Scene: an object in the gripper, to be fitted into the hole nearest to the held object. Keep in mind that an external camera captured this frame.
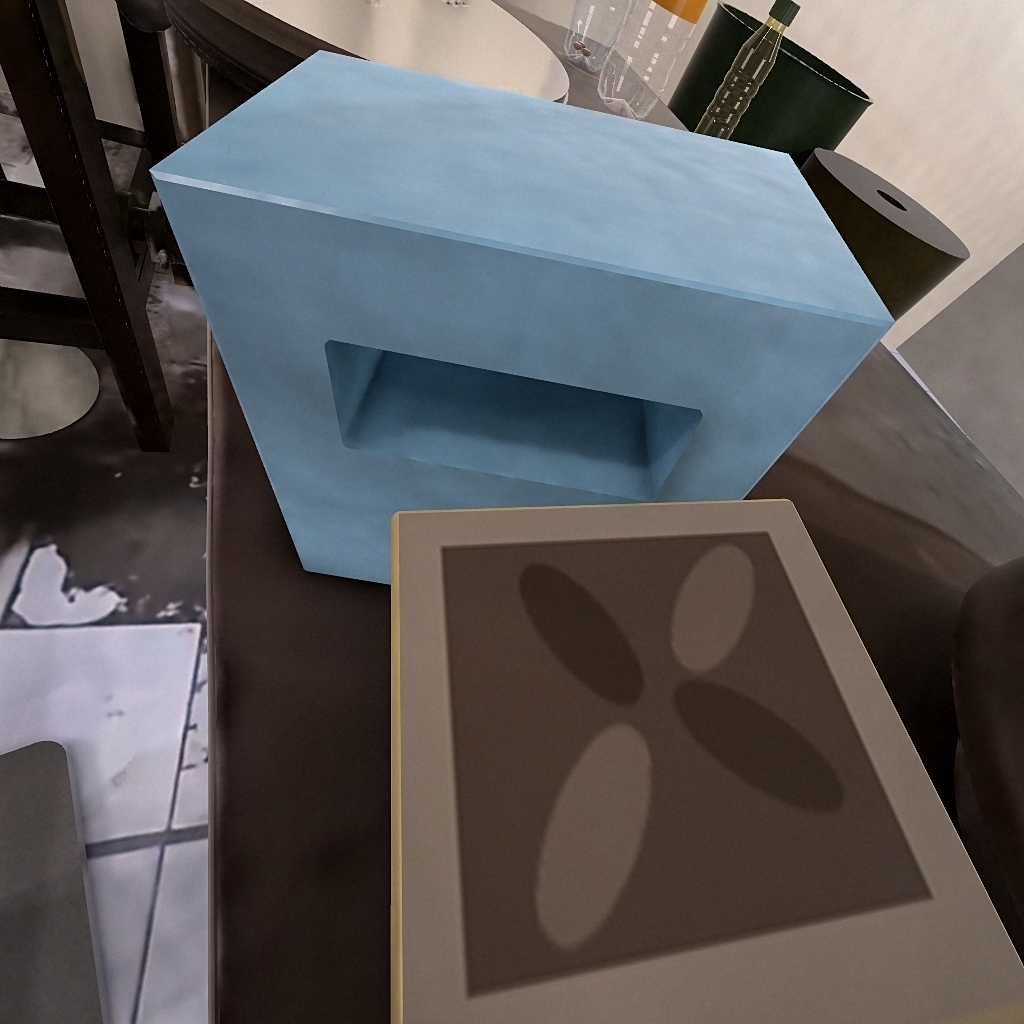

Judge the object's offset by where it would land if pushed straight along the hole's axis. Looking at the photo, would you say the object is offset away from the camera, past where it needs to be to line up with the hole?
Yes
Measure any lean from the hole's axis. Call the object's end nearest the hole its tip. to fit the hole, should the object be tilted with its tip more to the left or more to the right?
right
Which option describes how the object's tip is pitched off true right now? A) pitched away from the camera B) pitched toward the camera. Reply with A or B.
B
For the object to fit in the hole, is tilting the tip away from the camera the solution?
Yes
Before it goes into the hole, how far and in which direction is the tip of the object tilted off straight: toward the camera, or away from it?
5.8° toward the camera
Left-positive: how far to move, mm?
14 mm
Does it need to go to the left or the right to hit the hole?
left
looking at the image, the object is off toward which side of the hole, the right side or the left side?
the right side
